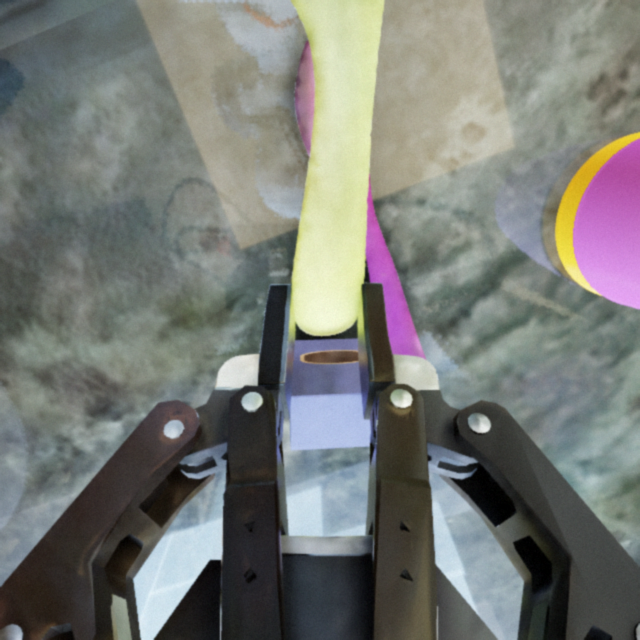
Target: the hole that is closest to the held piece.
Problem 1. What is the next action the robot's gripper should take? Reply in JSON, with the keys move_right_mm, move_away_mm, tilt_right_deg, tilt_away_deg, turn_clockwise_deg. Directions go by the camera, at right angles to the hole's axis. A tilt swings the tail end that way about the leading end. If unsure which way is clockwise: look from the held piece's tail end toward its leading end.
{"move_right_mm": 4.7, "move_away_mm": 1.1, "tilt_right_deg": 1, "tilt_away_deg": 6, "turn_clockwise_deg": 0}
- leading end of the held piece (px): [325, 334]
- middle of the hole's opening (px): [335, 356]
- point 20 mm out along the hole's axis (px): [339, 320]
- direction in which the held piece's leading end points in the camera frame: [-0.02, 0.61, 0.79]
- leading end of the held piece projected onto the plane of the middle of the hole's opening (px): [323, 357]
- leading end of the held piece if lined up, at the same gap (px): [338, 333]
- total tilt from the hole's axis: 6°
